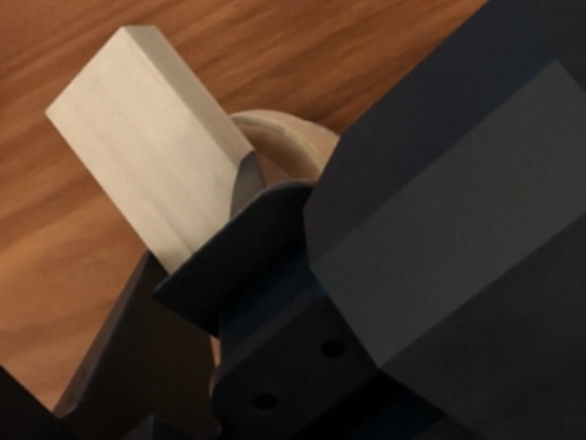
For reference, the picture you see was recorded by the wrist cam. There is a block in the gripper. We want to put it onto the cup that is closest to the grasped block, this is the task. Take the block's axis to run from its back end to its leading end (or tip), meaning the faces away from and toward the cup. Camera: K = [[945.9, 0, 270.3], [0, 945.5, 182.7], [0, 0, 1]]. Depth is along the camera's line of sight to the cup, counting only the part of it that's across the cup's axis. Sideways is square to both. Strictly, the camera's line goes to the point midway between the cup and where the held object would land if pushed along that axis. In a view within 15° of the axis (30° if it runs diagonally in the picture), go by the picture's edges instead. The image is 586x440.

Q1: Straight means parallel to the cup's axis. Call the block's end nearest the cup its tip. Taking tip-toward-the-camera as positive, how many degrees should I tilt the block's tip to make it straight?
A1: -10 degrees
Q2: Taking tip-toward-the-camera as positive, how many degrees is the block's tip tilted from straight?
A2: 10 degrees
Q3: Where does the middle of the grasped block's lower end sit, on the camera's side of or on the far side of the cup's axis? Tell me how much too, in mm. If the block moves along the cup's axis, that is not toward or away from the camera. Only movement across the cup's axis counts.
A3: 0.3 mm to the camera's side
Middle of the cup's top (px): (241, 214)
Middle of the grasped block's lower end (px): (233, 214)
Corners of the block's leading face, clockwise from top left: (155, 24), (406, 335), (312, 406), (80, 106)
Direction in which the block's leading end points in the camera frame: [0.40, -0.15, 0.90]
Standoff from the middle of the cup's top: 6.3 mm
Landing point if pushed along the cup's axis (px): (241, 211)
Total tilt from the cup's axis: 10 deg
